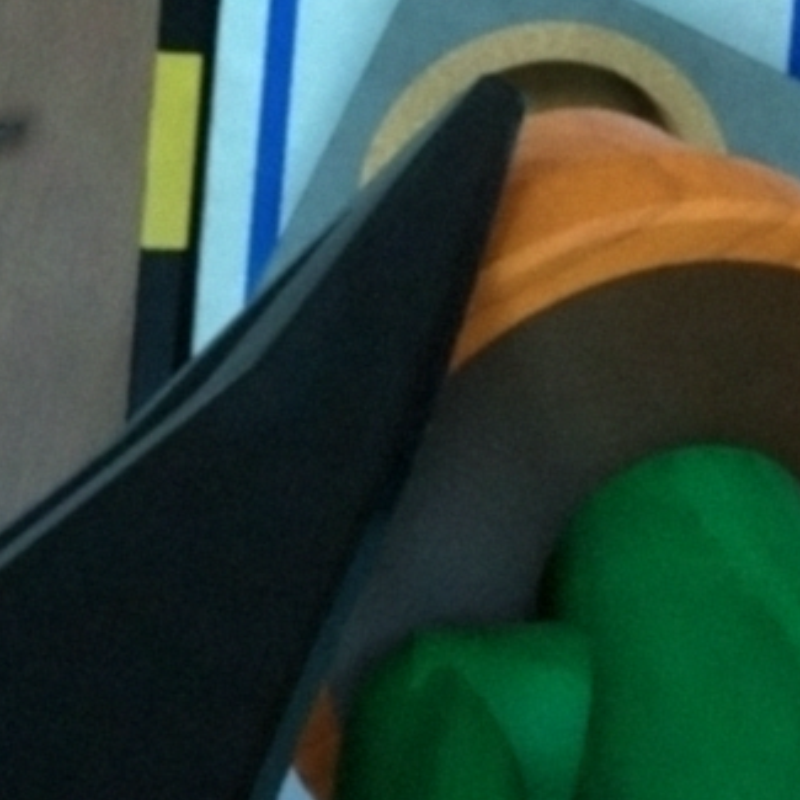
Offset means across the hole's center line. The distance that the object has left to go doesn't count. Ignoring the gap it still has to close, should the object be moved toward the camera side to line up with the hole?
Yes

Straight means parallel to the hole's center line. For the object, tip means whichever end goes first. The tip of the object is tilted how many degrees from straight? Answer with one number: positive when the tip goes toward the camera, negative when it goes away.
+6.4°
